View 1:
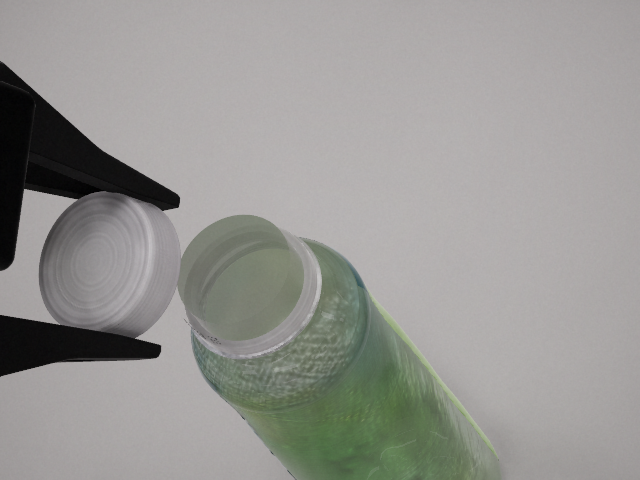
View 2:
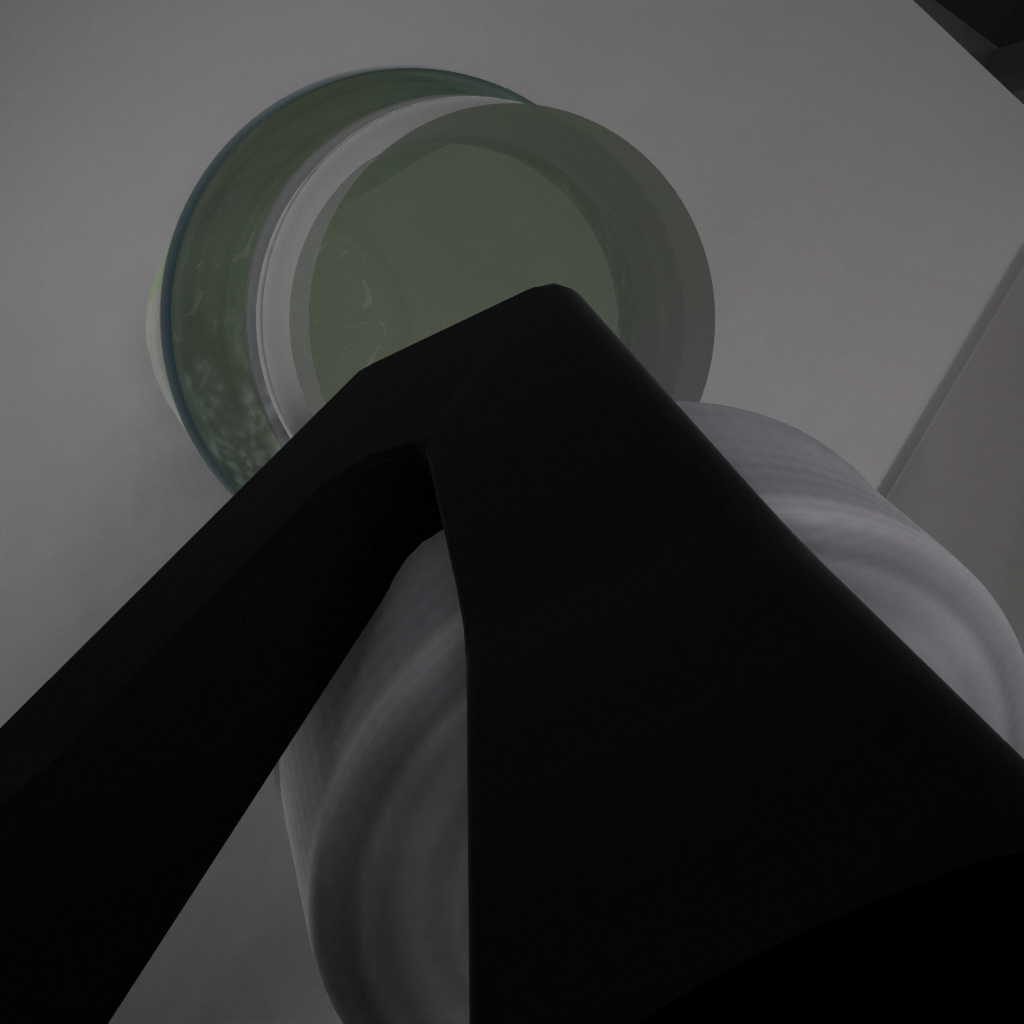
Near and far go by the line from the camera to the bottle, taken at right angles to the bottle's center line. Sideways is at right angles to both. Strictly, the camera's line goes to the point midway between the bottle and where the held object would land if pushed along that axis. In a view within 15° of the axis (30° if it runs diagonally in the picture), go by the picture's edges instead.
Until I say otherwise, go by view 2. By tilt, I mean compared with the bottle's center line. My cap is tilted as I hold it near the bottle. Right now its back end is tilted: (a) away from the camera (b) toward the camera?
a

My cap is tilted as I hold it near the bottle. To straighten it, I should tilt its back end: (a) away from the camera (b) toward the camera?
b

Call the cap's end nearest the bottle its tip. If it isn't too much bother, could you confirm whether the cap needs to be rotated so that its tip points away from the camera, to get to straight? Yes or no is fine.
Yes

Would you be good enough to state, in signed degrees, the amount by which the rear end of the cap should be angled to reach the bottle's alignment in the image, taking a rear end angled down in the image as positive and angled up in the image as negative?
-16.8°

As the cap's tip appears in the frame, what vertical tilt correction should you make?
Tip tilted down

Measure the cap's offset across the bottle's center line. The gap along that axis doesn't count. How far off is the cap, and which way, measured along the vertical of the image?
23 mm toward the bottom

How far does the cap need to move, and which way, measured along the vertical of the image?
23 mm toward the top
